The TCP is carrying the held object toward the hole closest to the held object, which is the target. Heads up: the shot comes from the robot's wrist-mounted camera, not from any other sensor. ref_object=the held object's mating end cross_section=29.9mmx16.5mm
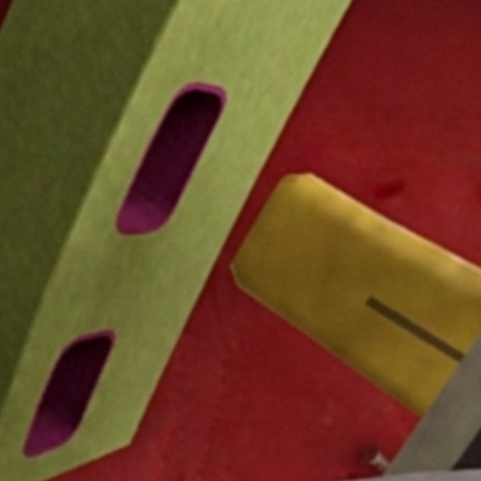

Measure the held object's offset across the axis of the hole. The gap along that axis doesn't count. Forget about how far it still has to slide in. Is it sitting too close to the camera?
No

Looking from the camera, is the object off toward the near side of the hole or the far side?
Far side

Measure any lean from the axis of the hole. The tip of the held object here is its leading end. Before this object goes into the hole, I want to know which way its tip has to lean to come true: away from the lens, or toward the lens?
Away from the lens

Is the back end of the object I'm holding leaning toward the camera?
No.
